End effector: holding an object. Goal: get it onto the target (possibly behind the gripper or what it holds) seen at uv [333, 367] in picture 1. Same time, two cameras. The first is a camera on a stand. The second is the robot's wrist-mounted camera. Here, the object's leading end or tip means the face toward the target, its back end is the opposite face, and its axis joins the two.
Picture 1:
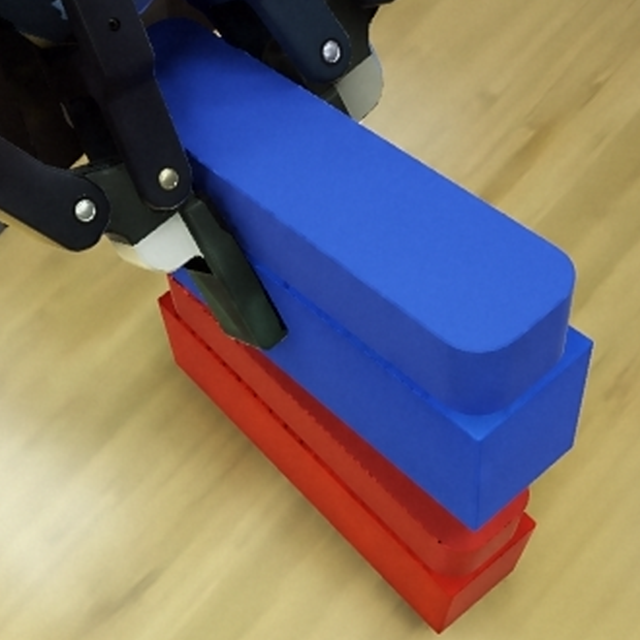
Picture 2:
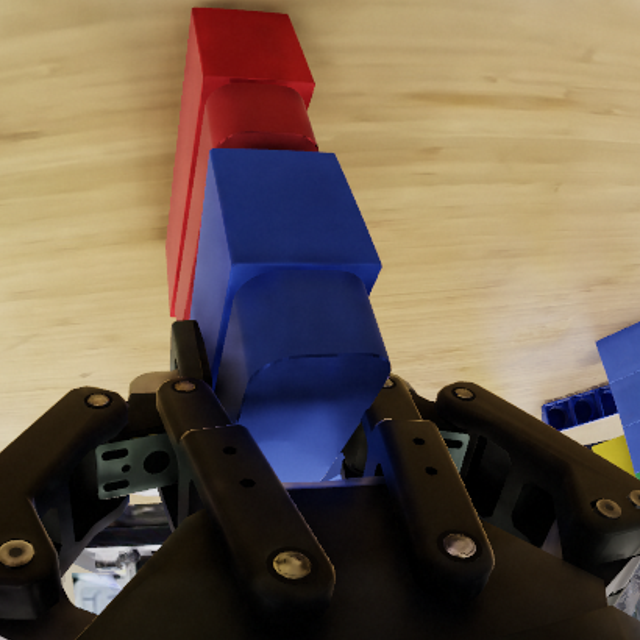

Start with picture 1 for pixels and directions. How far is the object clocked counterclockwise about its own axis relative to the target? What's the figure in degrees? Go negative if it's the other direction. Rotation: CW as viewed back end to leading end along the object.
0.8

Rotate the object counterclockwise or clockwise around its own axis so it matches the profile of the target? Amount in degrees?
clockwise, 0.8 degrees

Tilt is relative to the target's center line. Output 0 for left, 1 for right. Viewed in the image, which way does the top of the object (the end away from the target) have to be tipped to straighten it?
1

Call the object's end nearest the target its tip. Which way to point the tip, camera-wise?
Away from the camera.

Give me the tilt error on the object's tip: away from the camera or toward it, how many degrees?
Toward the camera, 6.3°
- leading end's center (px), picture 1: (331, 335)
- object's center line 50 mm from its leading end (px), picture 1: (307, 187)
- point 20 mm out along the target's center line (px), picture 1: (332, 326)
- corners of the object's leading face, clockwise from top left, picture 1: (138, 247), (223, 184), (575, 445), (474, 533)
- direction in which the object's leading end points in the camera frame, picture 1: [0.21, 0.48, 0.85]
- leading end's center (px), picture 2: (239, 316)
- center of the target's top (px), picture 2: (234, 274)
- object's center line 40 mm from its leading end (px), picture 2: (257, 430)
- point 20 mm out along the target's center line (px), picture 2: (241, 327)
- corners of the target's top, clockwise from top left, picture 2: (215, 130), (328, 136), (243, 357), (175, 358)
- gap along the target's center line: 16 mm
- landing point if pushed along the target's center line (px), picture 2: (233, 273)
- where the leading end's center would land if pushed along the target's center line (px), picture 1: (332, 367)
